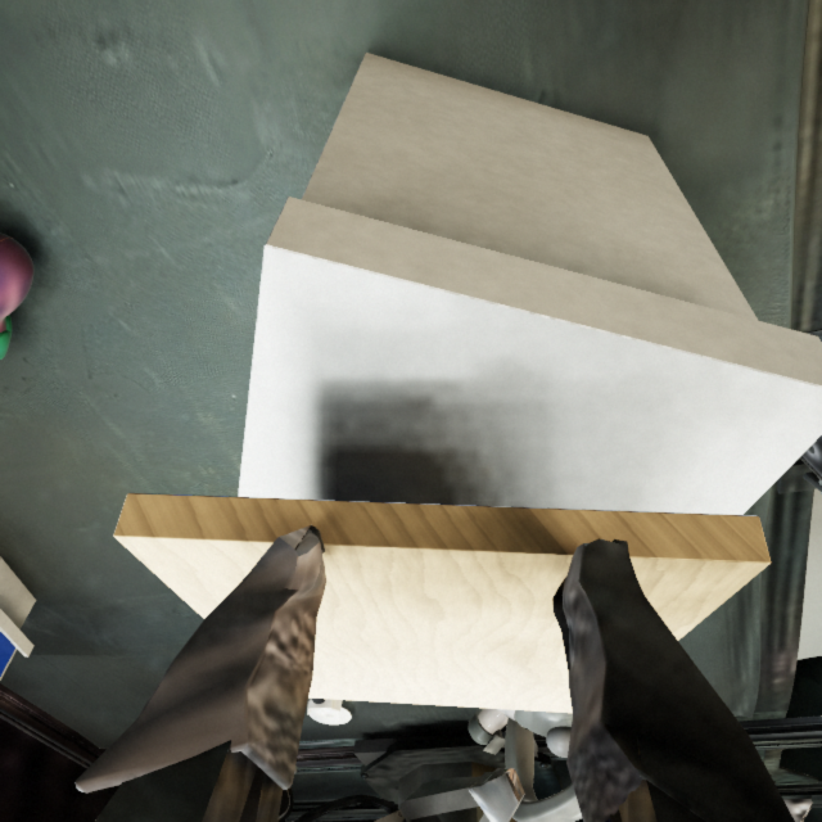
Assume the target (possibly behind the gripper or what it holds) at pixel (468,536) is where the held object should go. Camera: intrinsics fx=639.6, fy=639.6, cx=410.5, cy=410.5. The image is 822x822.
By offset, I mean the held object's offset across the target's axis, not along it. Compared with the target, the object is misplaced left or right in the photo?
Left

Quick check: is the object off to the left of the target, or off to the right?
It's off to the left.

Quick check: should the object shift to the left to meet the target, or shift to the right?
It should shift to the right.

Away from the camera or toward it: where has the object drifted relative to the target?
Toward it

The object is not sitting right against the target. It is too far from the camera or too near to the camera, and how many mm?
Too near to the camera, by 1 mm.

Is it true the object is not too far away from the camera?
Yes

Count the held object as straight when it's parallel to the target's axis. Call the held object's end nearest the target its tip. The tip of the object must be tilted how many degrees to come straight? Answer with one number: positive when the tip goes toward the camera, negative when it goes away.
-14°

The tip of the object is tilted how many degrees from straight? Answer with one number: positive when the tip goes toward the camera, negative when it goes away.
+14°
